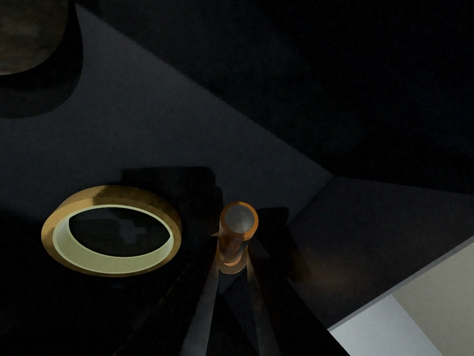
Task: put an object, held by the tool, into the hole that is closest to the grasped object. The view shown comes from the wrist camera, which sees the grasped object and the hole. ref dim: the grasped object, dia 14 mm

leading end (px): (229, 250)
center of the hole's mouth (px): (230, 253)
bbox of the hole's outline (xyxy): [220, 242, 241, 265]
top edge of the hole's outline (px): (231, 242)
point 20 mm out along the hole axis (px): (234, 253)
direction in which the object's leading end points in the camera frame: [-0.11, 0.58, 0.81]
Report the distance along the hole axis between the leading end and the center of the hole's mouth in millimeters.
Unclear from nearly end-on: about 8 to 22 mm. A look from the side would help.
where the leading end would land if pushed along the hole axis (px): (226, 251)
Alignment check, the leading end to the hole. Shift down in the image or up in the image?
down
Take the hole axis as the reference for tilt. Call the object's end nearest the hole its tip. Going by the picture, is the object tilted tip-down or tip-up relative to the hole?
tip-down
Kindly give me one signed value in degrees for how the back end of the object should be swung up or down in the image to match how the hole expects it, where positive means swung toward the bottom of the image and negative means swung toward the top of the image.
+12°
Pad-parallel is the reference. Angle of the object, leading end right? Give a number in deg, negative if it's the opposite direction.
-6
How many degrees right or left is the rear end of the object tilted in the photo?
2° left.
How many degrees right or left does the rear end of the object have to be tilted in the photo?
2° right.
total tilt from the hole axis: 12°
